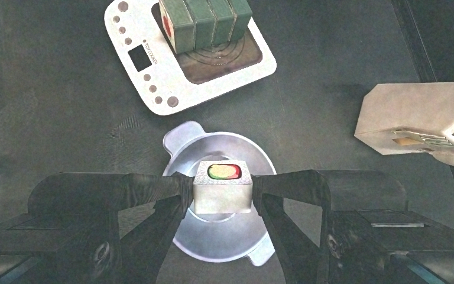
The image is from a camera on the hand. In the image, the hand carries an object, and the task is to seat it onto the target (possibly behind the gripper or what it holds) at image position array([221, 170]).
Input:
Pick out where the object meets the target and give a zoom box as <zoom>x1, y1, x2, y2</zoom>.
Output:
<zoom>170, 110, 270, 210</zoom>
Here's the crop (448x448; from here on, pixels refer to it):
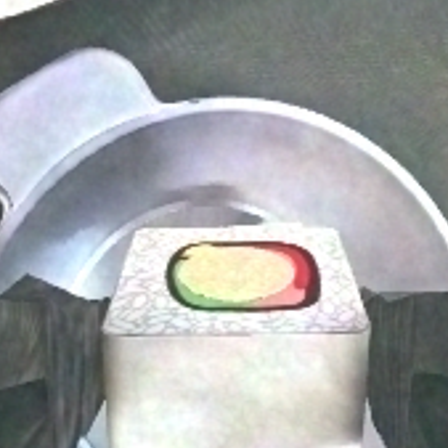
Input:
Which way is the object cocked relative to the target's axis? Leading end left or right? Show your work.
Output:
Leading end at [236, 284]
30 mm back along its center line: [238, 365]
If it were straight, that would be at [274, 290]
The difference has a component of 31.3 px left
At about 5.52 px/mm, that's 31.3 / 5.52 = 5.7 mm
Its rear end leans asin(5.7 / 30) = 11° that way, so its leading end points right
=> right
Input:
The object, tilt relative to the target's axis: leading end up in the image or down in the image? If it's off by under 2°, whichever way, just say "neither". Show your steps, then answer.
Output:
Leading end at [236, 284]
30 mm back along its center line: [238, 365]
If it were straight, that would be at [274, 290]
The difference has a component of 76.1 px down in the image
At about 5.87 px/mm, that's 76.1 / 5.87 = 13.0 mm
Its rear end leans asin(13.0 / 30) = 26° that way, so its leading end points up in the image
=> up
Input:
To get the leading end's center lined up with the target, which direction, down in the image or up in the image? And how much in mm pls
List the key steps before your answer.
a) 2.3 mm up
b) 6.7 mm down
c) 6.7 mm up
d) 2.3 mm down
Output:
Leading end at [236, 284], target at [231, 272]
Gap along the axis ≈ 11.4 mm
Pushed straight on, it lands at [226, 282]
Its miss has a component of 10.1 px down in the image
Scale that way ≈ 4.34 px/mm
Offset = 10.1 / 4.34 = 2.3 mm
=> a
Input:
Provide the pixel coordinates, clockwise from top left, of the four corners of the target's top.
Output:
[152, 232], [299, 220], [307, 310], [158, 327]
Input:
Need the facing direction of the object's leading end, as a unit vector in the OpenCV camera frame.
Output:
[-0.03, -0.28, 0.96]
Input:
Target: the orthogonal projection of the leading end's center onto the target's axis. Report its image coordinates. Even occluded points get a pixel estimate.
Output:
[242, 273]
